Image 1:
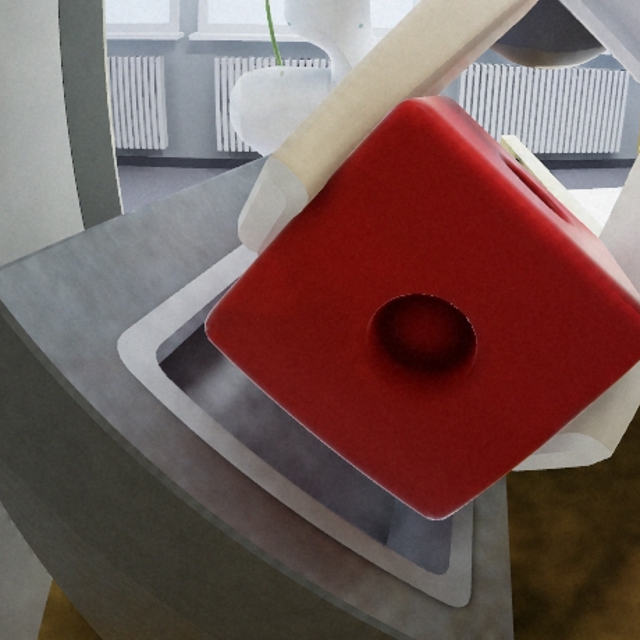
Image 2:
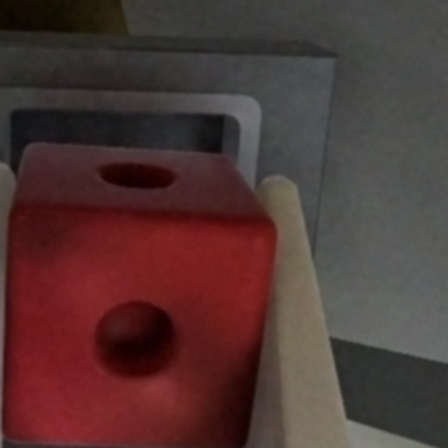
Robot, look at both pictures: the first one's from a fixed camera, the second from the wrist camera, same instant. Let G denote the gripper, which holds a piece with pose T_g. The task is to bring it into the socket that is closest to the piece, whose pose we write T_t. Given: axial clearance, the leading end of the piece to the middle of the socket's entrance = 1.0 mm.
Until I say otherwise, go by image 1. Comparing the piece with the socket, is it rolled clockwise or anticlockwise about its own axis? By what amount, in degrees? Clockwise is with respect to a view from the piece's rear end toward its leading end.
Clockwise, 1.7°
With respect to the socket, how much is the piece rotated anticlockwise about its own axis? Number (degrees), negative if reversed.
-1.7
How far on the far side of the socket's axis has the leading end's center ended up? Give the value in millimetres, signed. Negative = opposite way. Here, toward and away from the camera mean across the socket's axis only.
3
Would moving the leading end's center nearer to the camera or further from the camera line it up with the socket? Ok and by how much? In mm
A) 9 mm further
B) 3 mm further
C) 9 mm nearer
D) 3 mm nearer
D
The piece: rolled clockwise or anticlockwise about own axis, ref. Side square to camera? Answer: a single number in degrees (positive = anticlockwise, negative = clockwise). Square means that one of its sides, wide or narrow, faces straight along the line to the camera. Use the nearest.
9.9
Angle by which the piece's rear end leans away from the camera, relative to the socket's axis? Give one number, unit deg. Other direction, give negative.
1.2
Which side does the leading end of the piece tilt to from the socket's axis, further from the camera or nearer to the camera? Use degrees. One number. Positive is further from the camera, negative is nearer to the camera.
-1.2
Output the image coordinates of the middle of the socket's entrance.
(341, 391)
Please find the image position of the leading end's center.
(348, 373)
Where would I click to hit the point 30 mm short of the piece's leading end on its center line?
(510, 216)
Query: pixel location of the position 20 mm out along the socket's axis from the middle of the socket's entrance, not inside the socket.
(446, 291)
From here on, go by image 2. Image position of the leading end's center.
(121, 242)
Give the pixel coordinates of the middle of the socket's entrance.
(118, 223)
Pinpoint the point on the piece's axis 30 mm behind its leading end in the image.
(133, 325)
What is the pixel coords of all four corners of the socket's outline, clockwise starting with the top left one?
(4, 107), (242, 114), (222, 329), (3, 325)
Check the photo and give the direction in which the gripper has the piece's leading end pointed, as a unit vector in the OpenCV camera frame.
[-0.03, -0.30, 0.95]
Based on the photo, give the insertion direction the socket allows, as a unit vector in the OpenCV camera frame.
[-0.03, -0.28, 0.96]
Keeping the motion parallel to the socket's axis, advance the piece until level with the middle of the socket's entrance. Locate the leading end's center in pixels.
(120, 240)
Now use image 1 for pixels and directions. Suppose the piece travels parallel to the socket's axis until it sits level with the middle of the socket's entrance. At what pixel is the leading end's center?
(344, 377)
